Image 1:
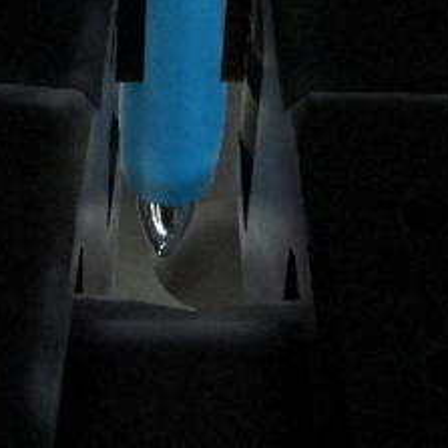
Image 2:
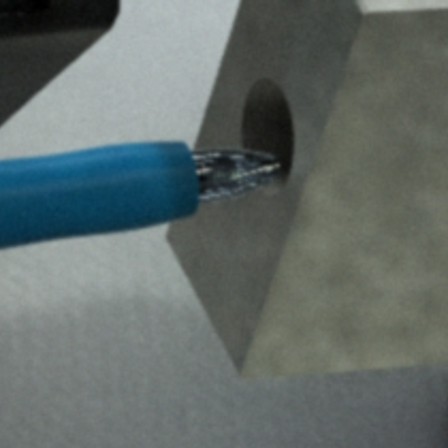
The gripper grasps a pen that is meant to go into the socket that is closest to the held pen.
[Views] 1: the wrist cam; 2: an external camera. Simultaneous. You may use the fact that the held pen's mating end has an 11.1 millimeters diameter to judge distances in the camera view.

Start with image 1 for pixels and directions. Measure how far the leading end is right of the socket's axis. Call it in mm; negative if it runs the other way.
-6
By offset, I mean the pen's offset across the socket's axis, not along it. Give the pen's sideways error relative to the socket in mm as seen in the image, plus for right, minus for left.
-6 mm
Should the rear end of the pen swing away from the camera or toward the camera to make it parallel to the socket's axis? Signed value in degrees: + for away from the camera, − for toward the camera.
-6
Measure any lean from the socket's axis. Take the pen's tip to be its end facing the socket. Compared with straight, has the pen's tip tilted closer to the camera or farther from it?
Closer to the camera.
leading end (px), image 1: (164, 247)
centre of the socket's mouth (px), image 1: (218, 255)
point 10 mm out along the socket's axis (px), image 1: (221, 203)
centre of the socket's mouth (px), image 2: (267, 136)
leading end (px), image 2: (274, 166)
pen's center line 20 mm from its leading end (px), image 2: (128, 186)
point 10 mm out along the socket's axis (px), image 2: (197, 140)
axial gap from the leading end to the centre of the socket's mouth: 2 mm
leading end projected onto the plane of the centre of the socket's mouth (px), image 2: (285, 166)
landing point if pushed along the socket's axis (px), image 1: (164, 255)
